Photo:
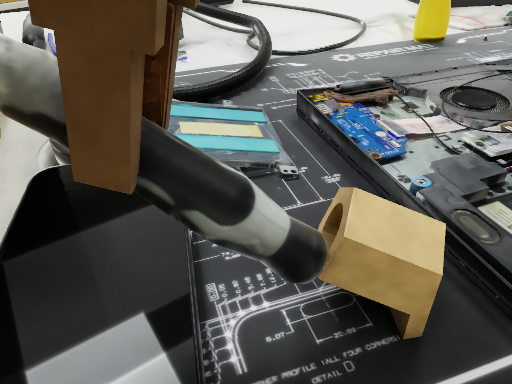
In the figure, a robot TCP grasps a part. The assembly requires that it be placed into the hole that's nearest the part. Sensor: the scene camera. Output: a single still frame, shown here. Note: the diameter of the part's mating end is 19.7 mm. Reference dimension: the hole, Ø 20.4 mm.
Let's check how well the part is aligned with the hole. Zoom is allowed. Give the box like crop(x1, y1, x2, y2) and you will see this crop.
crop(140, 120, 400, 380)
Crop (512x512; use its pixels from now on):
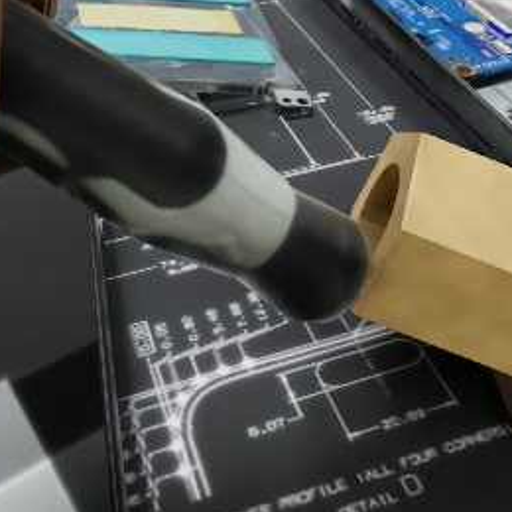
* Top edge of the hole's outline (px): [394, 162]

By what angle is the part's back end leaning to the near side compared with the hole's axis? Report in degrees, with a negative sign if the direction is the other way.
18

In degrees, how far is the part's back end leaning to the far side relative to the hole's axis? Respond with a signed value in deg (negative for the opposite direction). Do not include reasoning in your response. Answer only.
-18
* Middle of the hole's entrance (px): [373, 216]
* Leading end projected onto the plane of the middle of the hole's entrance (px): [367, 290]
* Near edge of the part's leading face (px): [362, 294]

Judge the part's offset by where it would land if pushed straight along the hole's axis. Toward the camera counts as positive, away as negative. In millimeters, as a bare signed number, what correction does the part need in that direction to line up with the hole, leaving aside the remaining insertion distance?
-12.6

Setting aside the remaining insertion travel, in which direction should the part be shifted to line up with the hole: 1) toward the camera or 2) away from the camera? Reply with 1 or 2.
2
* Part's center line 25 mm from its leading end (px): [213, 200]
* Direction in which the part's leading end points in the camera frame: [0.79, 0.52, 0.33]
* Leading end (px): [337, 278]
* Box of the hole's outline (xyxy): [349, 162, 400, 271]
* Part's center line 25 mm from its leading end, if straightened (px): [191, 221]
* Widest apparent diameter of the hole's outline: 117 px
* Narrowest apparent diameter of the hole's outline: 30 px

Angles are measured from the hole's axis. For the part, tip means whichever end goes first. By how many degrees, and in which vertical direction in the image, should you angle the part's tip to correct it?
10° up

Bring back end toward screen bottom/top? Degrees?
Toward screen bottom, 10°

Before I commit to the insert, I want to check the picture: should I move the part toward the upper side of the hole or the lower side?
Move it toward the upper side in the picture.

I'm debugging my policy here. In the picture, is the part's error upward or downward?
Downward
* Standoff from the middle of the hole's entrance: 5.1 mm
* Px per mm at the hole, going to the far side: 1.4
